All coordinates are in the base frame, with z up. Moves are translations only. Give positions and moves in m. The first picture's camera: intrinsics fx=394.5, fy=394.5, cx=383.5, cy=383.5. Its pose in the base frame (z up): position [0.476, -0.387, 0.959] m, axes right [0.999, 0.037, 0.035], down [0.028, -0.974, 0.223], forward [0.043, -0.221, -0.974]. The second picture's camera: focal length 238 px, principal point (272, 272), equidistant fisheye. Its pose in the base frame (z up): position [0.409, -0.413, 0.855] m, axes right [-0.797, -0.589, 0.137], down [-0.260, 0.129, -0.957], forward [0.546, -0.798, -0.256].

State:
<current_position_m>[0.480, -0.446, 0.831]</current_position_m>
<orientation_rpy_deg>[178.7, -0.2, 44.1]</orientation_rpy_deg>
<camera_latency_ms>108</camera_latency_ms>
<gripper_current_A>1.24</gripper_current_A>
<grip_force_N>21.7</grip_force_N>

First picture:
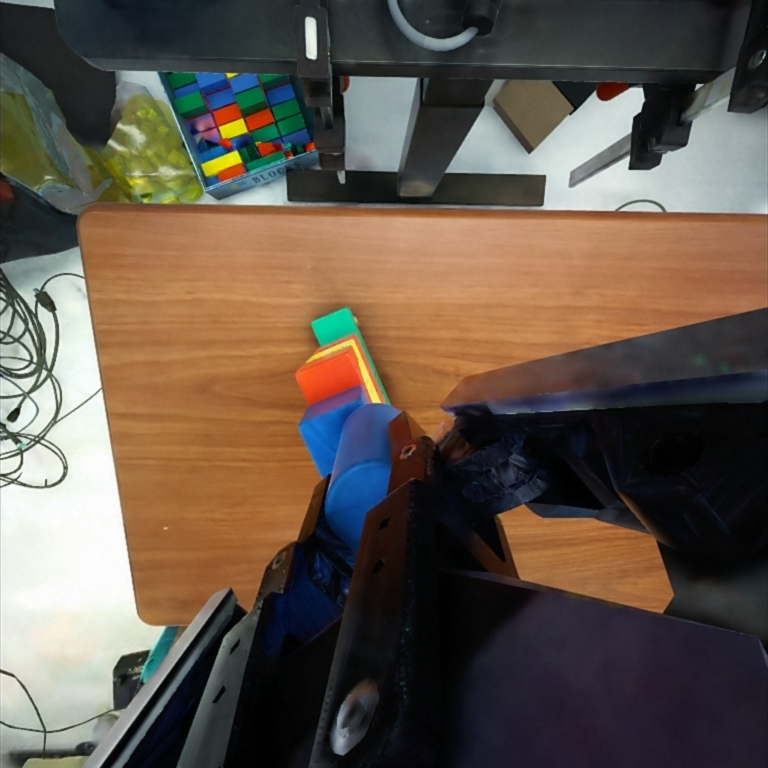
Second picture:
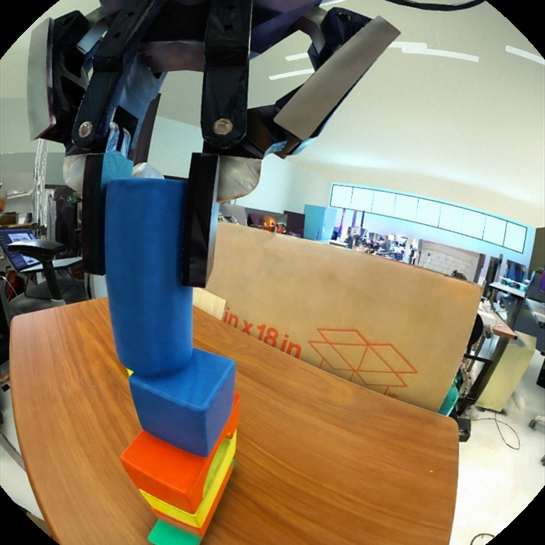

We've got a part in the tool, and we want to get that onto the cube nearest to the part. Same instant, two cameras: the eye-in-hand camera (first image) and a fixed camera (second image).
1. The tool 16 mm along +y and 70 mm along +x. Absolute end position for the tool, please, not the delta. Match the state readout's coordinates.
[0.550, -0.430, 0.831]
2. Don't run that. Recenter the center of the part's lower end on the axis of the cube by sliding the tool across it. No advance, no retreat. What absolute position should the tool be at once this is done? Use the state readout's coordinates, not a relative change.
[0.465, -0.450, 0.831]
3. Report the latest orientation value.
[178.7, -0.2, 44.1]
